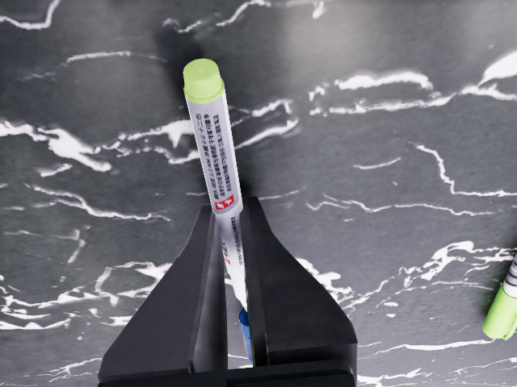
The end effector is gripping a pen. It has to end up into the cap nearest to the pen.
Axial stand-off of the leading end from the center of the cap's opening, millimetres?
9.7 mm
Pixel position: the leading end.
[248, 310]
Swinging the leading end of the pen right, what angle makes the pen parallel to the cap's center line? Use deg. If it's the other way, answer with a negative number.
1
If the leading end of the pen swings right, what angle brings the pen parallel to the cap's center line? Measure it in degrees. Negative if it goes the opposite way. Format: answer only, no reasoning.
1
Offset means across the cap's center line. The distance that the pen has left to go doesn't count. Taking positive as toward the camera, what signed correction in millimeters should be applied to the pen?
-2.5 mm
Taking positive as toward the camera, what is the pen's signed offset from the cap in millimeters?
+2.5 mm
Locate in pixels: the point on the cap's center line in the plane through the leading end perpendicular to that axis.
[248, 305]
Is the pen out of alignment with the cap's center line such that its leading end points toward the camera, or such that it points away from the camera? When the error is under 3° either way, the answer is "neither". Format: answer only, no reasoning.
neither
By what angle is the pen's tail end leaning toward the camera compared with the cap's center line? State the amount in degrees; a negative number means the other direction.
2
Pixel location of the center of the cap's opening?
[250, 315]
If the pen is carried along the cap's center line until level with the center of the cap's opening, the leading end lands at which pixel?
[250, 321]
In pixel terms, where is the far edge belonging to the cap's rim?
[248, 306]
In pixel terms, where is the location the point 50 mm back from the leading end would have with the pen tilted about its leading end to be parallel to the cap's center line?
[233, 247]
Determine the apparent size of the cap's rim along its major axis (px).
21 px
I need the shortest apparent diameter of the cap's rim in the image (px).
18 px
